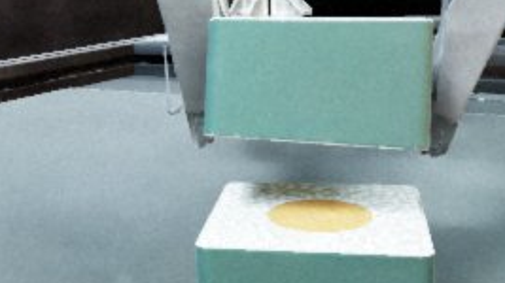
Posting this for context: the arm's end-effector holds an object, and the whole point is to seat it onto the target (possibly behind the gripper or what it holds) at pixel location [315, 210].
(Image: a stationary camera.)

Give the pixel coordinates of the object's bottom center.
(314, 140)

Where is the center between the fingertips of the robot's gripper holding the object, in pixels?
(314, 147)

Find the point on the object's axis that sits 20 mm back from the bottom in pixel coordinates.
(320, 34)

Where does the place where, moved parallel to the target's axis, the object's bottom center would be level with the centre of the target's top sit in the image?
(315, 190)

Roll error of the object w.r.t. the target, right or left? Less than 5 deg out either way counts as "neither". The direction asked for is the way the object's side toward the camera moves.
neither

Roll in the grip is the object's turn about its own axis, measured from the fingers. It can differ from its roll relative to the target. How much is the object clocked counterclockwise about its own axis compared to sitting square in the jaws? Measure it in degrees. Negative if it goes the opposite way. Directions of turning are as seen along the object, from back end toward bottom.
0

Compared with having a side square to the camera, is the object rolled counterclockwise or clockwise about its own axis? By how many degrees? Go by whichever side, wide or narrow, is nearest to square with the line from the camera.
clockwise, 1 deg

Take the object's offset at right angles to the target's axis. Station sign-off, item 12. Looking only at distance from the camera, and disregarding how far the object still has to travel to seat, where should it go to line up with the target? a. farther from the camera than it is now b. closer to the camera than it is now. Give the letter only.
b

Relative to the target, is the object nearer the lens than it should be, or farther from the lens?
Farther

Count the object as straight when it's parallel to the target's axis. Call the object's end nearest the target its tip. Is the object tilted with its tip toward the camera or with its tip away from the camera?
It's tilted 11° with its tip toward the camera.

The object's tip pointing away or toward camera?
toward
